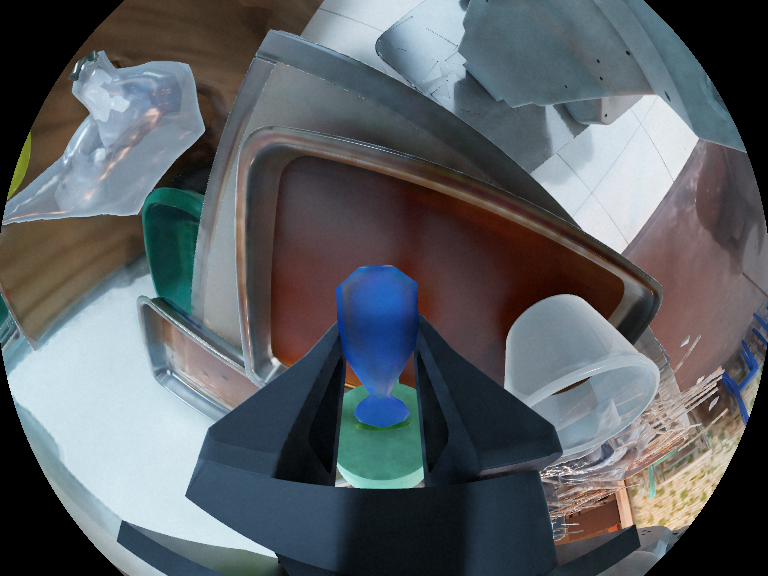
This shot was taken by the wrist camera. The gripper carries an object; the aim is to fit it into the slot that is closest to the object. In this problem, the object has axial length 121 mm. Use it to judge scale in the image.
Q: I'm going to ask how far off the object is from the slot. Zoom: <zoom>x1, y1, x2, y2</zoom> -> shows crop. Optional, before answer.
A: <zoom>250, 270, 470, 490</zoom>
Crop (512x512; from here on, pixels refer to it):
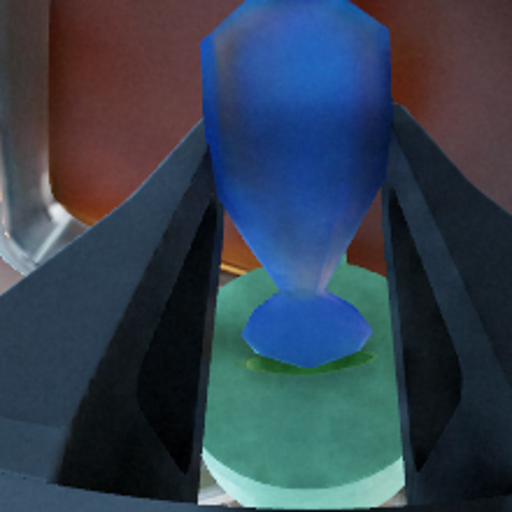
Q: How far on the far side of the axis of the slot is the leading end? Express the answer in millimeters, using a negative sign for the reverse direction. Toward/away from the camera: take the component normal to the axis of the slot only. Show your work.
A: Leading end at [308, 362], slot at [307, 362]
Gap along the axis ≈ 6.7 mm
Pushed straight in, it lands at [309, 373]
Its miss has a component of 10.9 px to the near side
Scale that way ≈ 2.9 px/mm
Offset = 10.9 / 2.9 = 3.8 mm
Answer: -3.8
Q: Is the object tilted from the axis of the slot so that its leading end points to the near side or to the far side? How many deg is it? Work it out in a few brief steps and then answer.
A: Leading end at [308, 362]
50 mm back along its center line: [305, 276]
If it were straight, that would be at [300, 256]
The difference has a component of 19.5 px to the near side
At about 3.56 px/mm, that's 19.5 / 3.56 = 5.5 mm
Its tail end leans asin(5.5 / 50) = 6° that way, so its leading end points to the far side
Answer: far side, 6°
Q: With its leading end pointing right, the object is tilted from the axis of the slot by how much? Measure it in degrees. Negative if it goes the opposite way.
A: -1
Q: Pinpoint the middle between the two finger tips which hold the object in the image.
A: [302, 133]
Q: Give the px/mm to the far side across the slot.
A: 2.9
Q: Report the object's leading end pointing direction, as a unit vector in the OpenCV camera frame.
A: [0.01, 0.79, 0.62]
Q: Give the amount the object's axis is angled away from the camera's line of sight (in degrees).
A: 22°
